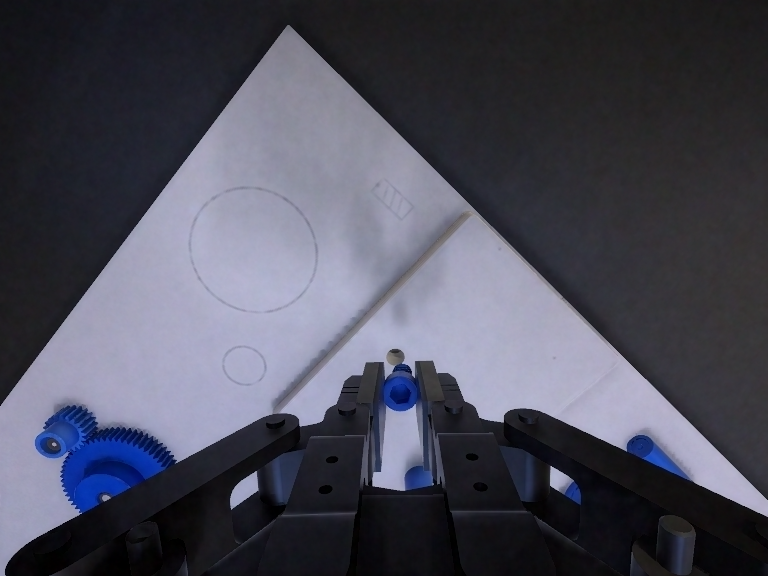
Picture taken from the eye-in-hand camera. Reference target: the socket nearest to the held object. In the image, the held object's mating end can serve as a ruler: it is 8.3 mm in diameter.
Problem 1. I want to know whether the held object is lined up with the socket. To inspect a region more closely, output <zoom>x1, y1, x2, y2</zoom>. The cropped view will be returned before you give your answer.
<zoom>300, 290, 450, 440</zoom>
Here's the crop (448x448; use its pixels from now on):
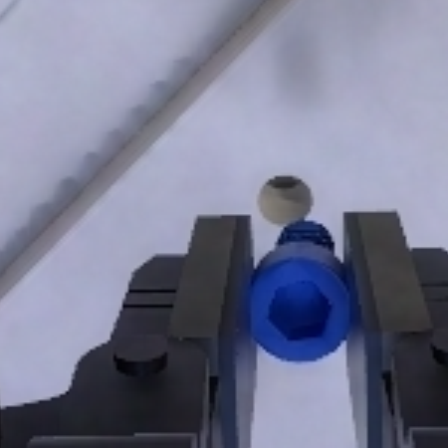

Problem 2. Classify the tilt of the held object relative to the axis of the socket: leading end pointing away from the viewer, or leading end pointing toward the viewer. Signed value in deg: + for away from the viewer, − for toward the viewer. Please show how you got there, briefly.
If it were straight, the held object would be seen about 28° from end-on
It's seen about 16° from end-on
Its back end leans 28 - 16 = 12° toward the viewer, so its leading end points away from the viewer
=> 12

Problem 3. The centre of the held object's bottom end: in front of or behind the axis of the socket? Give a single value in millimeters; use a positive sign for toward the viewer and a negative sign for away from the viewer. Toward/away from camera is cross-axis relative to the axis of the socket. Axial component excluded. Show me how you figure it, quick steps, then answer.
Leading end at (305, 247), socket at (285, 201)
Gap along the axis ≈ 27.5 mm
Pushed straight in, it lands at (298, 167)
Its miss has a component of 33.2 px toward the viewer
Scale that way ≈ 5.59 px/mm
Offset = 33.2 / 5.59 = 5.9 mm
=> 5.9

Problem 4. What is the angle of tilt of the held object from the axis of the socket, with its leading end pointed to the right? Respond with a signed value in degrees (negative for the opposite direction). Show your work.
Leading end at (305, 247)
20 mm back along its center line: (300, 291)
If it were straight, that would be at (311, 323)
The difference has a component of 9.0 px to the left
At about 7.94 px/mm, that's 9.0 / 7.94 = 1.1 mm
Its back end leans asin(1.1 / 20) = 3° that way, so its leading end points to the right
=> 3

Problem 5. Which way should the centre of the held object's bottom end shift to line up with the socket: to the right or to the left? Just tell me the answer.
left

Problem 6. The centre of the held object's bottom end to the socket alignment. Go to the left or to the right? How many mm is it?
left, 2.6 mm
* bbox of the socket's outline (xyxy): [258, 176, 312, 226]
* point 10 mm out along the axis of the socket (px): (286, 229)
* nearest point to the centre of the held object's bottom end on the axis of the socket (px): (289, 285)
